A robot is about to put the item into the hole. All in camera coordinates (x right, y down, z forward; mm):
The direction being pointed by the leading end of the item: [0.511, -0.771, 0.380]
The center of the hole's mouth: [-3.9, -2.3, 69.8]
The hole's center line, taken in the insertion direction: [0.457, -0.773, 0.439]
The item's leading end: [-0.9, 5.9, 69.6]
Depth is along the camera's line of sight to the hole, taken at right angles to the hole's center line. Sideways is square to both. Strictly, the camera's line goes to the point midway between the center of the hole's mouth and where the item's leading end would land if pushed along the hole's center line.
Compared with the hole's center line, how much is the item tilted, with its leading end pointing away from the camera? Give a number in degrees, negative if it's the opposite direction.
-4
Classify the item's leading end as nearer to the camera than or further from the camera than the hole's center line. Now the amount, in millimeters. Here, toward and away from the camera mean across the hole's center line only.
2.2 mm further
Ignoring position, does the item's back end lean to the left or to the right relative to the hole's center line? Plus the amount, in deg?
3 deg left
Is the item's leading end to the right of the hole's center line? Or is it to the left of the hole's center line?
right
